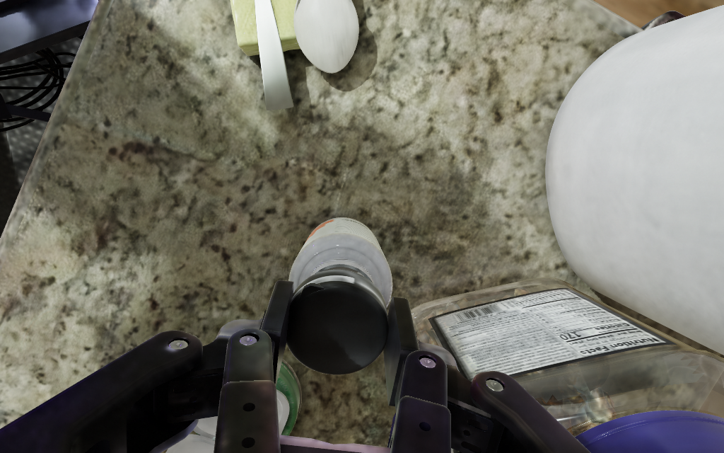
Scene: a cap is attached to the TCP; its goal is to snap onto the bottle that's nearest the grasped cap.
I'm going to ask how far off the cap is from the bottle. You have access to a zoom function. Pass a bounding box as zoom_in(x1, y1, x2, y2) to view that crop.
zoom_in(260, 230, 430, 400)
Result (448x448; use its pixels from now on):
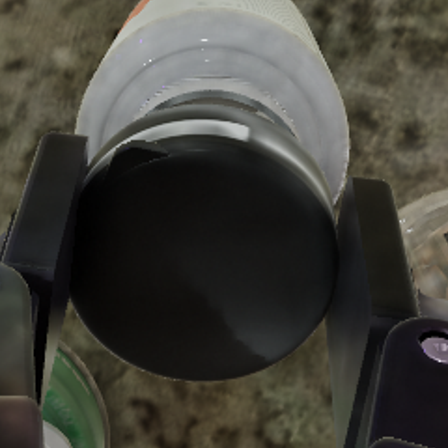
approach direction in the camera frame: [-0.04, -0.13, 0.99]
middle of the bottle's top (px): [210, 186]
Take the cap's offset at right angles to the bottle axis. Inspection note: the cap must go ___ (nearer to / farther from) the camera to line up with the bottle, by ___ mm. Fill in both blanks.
Nearer to, 3.5 mm
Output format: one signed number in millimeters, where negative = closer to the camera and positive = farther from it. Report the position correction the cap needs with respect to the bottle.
-3.5
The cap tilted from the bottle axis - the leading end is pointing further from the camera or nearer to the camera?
nearer
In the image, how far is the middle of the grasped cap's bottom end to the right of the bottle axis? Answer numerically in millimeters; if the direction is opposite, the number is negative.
-0.6
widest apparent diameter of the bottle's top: 199 px
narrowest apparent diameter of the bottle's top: 189 px
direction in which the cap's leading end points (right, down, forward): [0.00, -0.33, 0.94]
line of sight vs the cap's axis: 32°
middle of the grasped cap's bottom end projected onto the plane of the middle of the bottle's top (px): [206, 208]
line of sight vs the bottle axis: 18°
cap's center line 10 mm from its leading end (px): [201, 256]
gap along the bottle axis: 5.3 mm
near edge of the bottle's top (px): [215, 89]
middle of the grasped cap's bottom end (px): [205, 219]
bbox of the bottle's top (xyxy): [110, 89, 309, 282]
